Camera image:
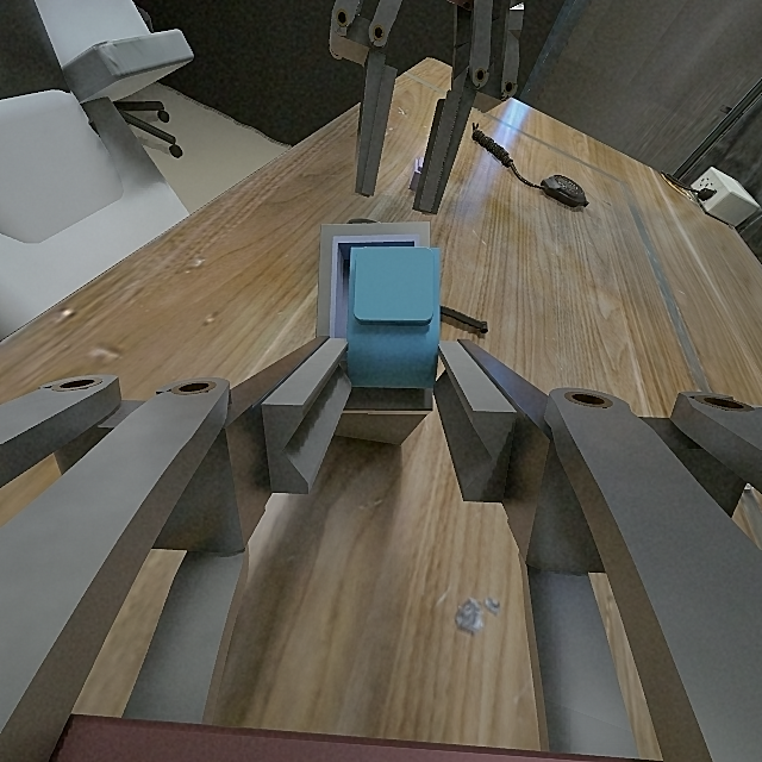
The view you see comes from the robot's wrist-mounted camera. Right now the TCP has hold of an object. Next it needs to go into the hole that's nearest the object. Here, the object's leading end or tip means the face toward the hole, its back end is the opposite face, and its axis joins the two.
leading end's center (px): (393, 329)
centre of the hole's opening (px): (375, 295)
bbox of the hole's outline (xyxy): [333, 241, 415, 352]
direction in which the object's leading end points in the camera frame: [0.04, 0.17, 0.98]
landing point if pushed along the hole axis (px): (394, 333)
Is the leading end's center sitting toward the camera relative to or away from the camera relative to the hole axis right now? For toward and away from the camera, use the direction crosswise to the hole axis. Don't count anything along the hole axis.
toward
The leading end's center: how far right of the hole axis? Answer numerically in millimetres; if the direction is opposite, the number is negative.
6
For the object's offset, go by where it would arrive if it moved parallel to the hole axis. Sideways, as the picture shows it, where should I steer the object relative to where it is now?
Further left
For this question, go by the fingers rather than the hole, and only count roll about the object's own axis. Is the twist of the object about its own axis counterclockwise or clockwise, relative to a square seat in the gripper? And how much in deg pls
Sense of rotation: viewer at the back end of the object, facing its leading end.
0.3 degrees counterclockwise
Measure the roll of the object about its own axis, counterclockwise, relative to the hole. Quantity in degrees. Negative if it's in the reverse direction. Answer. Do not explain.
-1.0
